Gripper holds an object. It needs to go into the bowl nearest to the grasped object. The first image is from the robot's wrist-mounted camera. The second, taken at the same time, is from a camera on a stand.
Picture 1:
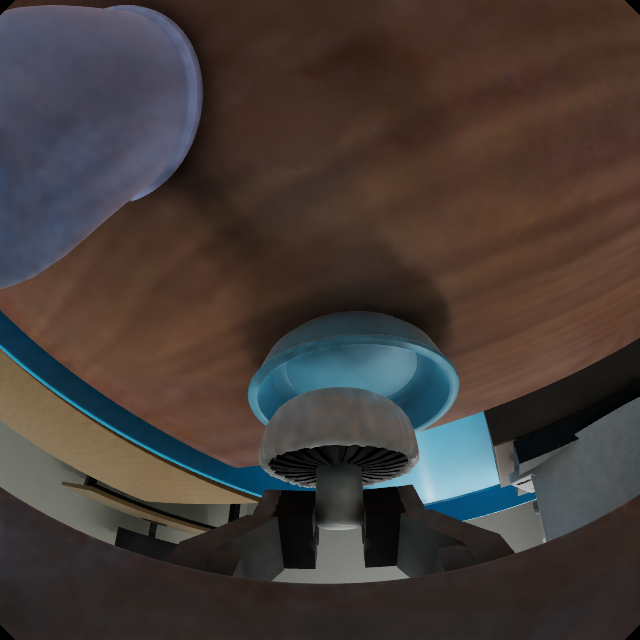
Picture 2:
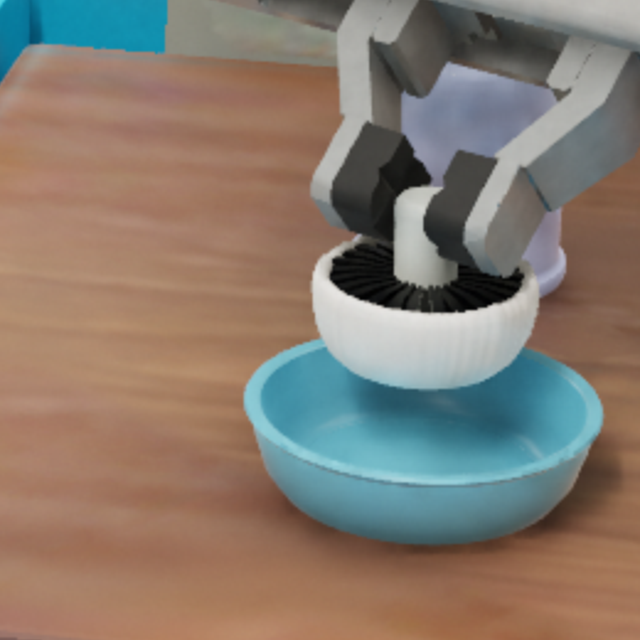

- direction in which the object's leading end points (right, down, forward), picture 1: [0.01, -0.70, 0.71]
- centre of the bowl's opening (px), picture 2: (423,400)
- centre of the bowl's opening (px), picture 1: (354,409)
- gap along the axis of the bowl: 5.5 mm
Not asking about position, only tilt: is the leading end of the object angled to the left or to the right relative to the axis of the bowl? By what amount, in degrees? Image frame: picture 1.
0°
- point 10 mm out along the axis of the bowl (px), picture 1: (356,435)
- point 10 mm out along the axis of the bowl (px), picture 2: (426,355)
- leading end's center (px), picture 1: (338,414)
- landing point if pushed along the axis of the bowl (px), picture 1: (337,399)
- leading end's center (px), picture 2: (421,357)
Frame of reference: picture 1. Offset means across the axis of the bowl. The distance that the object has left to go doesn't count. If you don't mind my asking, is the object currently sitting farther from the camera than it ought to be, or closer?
closer
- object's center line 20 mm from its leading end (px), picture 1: (339,474)
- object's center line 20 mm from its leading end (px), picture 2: (425,267)
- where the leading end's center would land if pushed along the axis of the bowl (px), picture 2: (419,381)
